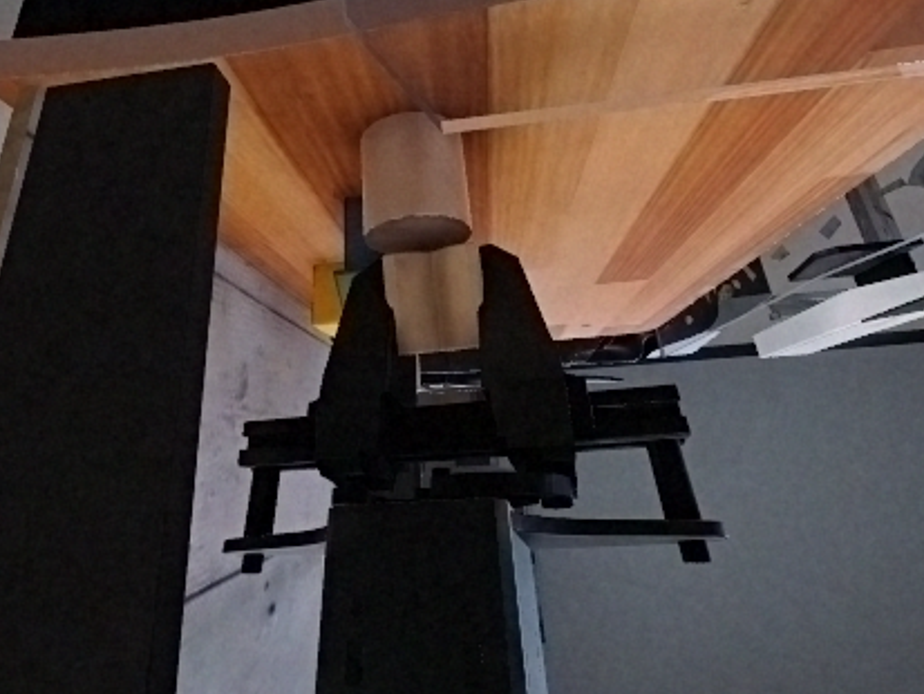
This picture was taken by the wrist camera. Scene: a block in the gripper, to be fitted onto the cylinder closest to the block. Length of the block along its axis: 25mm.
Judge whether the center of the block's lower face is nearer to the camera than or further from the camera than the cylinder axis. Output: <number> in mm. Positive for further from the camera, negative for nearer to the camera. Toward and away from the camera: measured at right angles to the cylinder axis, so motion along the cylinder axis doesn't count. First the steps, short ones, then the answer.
Leading end at (435, 255), cylinder at (418, 238)
Gap along the axis ≈ 3.8 mm
Pushed straight on, it lands at (434, 242)
Its miss has a component of 5.4 px further from the camera
Scale that way ≈ 1.37 px/mm
Offset = 5.4 / 1.37 = 3.9 mm
Answer: +3.9
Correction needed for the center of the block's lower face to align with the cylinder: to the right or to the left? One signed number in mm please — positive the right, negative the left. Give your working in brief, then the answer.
Leading end at (435, 255), cylinder at (418, 238)
Gap along the axis ≈ 3.8 mm
Pushed straight on, it lands at (434, 242)
Its miss has a component of 15.4 px to the right
Scale that way ≈ 3.72 px/mm
Offset = 15.4 / 3.72 = 4.1 mm
Answer: -4.1
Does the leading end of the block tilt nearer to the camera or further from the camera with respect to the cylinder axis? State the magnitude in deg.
Nearer, 10°
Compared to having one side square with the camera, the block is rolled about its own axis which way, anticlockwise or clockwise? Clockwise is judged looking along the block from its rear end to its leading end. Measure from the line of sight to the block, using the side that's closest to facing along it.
Anticlockwise
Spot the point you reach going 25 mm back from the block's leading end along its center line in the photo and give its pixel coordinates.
(446, 350)
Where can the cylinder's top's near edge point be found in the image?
(415, 216)
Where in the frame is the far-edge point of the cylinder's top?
(420, 256)
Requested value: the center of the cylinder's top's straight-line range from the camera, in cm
13.9 cm
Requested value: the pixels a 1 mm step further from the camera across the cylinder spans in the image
1.4
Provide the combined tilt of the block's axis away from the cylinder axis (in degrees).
10°
